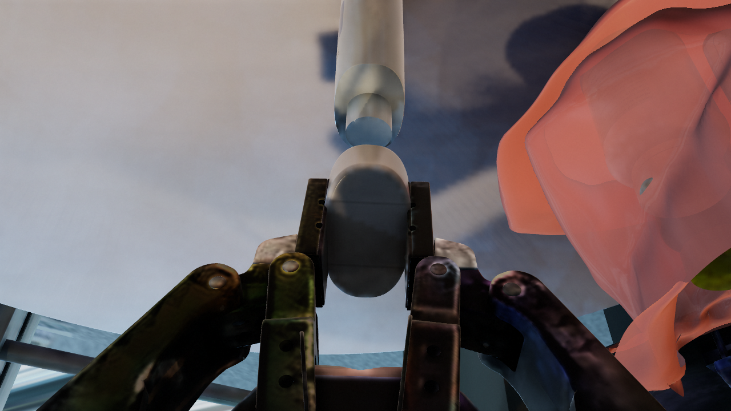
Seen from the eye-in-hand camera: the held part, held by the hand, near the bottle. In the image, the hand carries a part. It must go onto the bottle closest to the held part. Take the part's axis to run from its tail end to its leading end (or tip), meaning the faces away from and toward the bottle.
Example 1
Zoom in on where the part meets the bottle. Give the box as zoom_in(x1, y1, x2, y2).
zoom_in(220, 40, 520, 340)
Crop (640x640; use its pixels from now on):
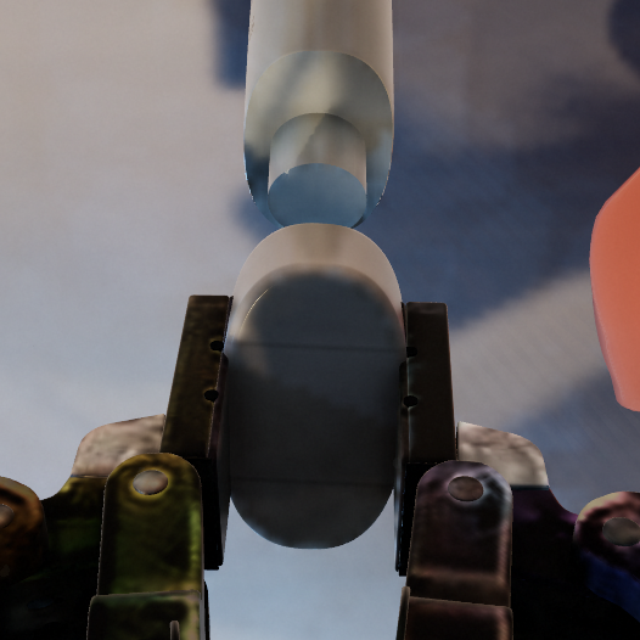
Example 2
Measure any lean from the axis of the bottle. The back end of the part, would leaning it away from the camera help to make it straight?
Yes
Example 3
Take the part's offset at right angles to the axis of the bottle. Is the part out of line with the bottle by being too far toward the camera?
Yes
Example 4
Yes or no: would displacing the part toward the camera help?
No
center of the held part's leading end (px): (314, 361)
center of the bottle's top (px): (317, 201)
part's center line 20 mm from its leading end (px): (312, 414)
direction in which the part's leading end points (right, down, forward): [0.02, -0.38, 0.93]
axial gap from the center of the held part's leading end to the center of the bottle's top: 41 mm
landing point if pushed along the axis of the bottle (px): (319, 186)
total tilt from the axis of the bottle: 27 deg
